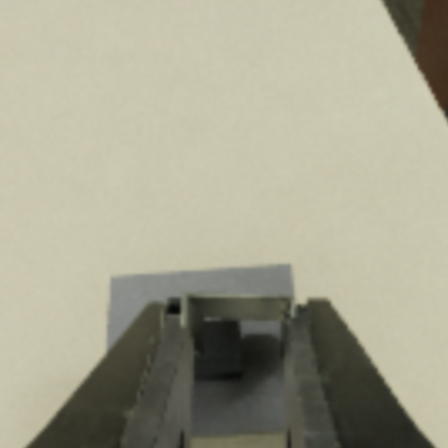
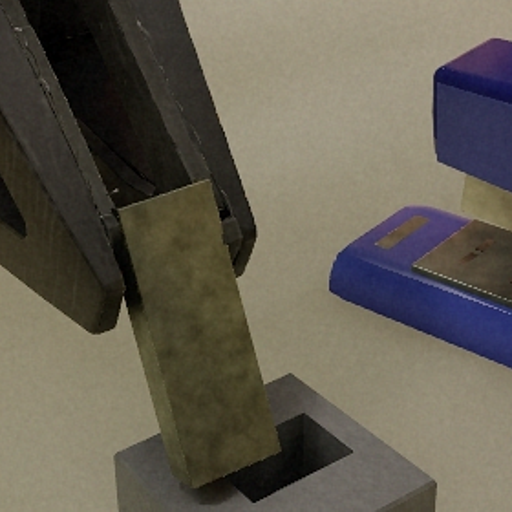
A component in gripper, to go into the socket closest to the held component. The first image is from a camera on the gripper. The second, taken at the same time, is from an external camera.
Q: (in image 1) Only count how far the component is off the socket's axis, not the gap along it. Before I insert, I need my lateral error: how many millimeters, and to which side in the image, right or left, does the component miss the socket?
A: 8 mm, right

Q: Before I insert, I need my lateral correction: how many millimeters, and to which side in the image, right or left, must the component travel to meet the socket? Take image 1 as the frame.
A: 8 mm, left

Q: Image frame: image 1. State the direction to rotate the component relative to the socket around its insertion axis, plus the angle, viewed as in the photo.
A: counterclockwise, 6°

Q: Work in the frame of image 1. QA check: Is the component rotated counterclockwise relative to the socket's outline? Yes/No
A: No

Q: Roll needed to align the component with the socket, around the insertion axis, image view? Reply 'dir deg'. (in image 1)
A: ccw 6

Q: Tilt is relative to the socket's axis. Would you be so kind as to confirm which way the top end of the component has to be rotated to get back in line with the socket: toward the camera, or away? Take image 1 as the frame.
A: Away

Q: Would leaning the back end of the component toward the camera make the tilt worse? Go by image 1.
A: Yes
